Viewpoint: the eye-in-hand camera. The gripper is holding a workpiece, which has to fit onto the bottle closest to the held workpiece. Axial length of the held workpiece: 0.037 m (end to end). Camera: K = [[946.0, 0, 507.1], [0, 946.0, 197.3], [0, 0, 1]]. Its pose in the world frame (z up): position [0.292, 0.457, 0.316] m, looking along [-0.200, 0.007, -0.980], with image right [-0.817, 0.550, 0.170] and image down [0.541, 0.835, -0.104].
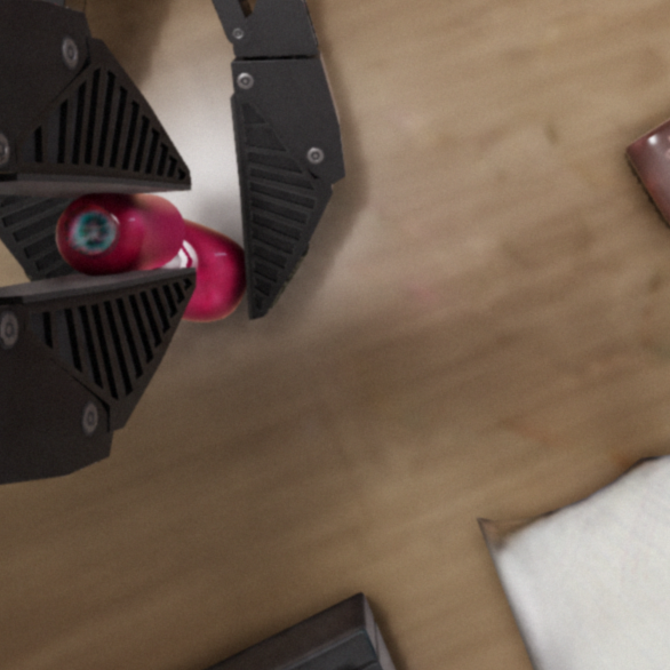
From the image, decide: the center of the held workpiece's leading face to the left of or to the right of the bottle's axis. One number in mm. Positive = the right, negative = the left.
2

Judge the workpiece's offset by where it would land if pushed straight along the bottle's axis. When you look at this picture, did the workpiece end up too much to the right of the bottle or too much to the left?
right

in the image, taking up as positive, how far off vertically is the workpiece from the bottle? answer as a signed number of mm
+6 mm

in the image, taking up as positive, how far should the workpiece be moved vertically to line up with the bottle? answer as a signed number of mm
-6 mm

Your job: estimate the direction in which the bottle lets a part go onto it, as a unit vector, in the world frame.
[0.00, 0.00, -1.00]

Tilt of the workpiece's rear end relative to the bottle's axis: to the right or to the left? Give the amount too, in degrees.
left, 5°

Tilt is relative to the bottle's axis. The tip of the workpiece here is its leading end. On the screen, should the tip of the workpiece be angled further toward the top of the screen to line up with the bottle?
No

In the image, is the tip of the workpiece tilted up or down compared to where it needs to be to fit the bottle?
up

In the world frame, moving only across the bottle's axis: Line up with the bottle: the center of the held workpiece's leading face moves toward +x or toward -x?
+x

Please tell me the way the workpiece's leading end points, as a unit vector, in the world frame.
[-0.12, -0.03, -0.99]

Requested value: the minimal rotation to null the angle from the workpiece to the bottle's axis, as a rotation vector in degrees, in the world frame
[2, -7, 0]
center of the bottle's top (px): (161, 262)
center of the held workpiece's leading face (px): (147, 231)
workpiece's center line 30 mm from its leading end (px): (105, 234)
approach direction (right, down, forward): [-0.17, 0.10, 0.98]
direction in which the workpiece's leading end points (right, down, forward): [-0.09, 0.02, 1.00]

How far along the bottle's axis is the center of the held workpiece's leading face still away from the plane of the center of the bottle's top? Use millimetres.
Hard to tell from nearly end-on: about 27 to 55 mm. A side view would help.
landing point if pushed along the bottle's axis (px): (170, 239)
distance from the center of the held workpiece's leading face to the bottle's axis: 7 mm
